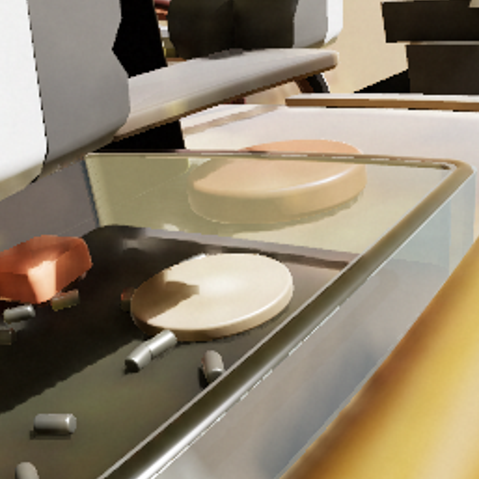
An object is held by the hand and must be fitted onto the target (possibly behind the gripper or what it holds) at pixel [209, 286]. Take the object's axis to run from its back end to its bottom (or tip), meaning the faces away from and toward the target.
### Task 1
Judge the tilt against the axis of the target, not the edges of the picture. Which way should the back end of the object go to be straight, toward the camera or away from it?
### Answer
Away from the camera, by 2°.

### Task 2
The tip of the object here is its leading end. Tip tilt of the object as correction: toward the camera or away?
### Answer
As correction, the tip should be tilted 2° toward the camera.

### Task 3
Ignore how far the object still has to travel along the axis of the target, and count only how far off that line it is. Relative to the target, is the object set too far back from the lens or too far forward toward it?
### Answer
Too far forward toward the lens, 6.5 mm.

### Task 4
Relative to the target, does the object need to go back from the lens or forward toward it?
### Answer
Back from the lens, 6.5 mm.

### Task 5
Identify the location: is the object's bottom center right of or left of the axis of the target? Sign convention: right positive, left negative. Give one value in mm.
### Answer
2.1

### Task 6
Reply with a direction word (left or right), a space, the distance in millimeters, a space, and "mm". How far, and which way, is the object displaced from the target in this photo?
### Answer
right 2.1 mm

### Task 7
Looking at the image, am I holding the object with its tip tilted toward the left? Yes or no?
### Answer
Yes

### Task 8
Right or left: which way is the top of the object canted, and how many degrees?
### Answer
Right, 2 degrees

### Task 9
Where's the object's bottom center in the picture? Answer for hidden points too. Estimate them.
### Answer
(190, 95)

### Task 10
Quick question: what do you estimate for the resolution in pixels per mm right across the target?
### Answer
8.2

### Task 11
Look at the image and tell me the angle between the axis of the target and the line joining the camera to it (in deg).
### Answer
65 degrees

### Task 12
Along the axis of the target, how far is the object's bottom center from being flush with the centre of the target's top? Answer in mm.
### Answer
24.1 mm

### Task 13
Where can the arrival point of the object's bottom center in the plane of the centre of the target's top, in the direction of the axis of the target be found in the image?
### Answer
(231, 306)
